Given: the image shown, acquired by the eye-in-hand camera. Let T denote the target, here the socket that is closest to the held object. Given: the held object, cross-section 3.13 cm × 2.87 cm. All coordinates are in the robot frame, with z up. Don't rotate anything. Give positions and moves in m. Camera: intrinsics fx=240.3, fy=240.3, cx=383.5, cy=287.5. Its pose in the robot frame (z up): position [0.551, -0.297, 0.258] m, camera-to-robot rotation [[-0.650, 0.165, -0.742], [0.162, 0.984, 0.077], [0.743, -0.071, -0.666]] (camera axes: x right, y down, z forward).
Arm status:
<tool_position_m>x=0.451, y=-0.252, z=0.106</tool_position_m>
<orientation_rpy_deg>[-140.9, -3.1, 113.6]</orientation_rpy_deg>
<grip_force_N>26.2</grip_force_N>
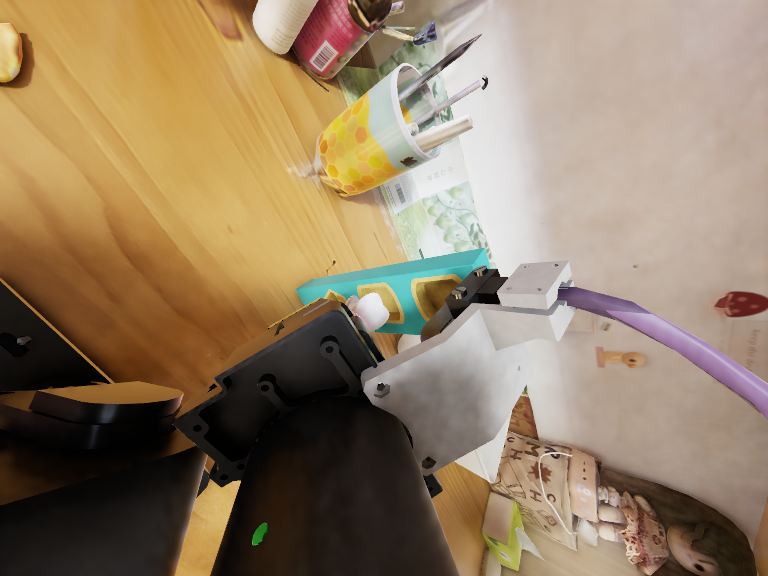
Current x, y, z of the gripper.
x=0.451, y=-0.252, z=0.106
